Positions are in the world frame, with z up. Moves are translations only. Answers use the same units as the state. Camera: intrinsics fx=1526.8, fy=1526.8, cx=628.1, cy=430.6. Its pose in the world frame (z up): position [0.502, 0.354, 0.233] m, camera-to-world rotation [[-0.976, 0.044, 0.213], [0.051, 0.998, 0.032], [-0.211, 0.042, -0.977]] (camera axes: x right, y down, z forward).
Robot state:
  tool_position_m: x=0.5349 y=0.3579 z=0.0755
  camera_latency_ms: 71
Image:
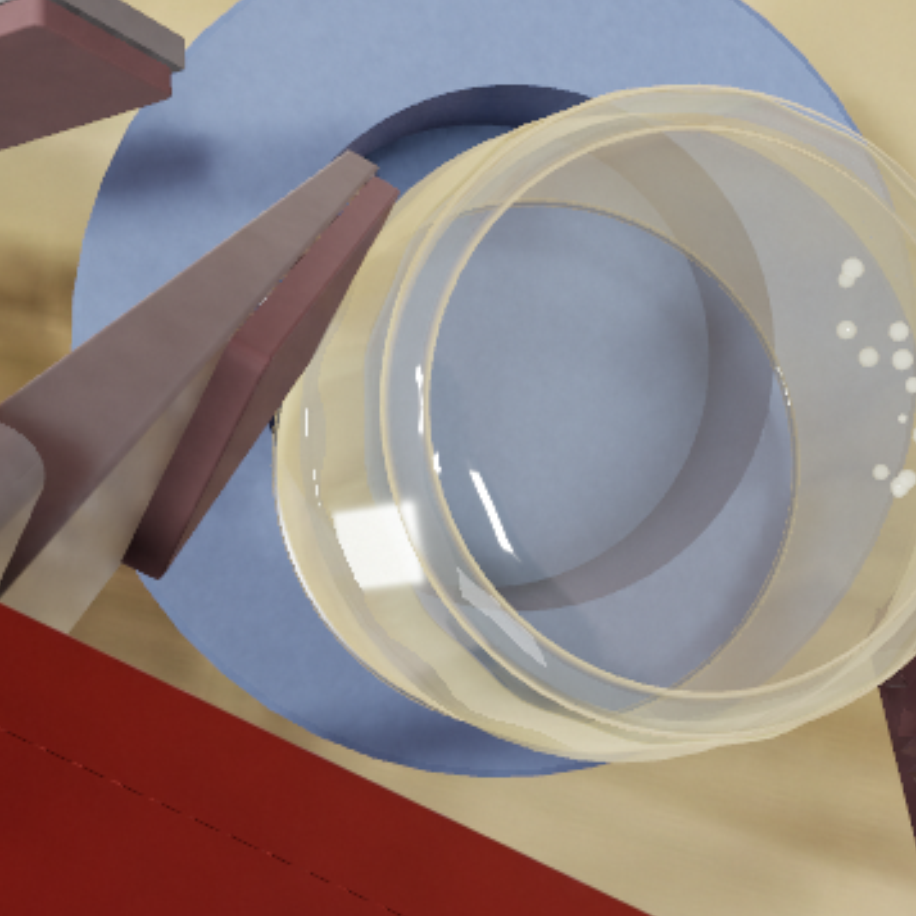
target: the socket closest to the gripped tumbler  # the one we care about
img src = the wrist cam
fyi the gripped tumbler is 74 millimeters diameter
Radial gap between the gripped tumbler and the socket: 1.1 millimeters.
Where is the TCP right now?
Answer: x=0.5349 y=0.3579 z=0.0755
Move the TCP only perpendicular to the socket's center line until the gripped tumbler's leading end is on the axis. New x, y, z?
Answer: x=0.5346 y=0.3418 z=0.0752
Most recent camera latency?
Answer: 71 ms
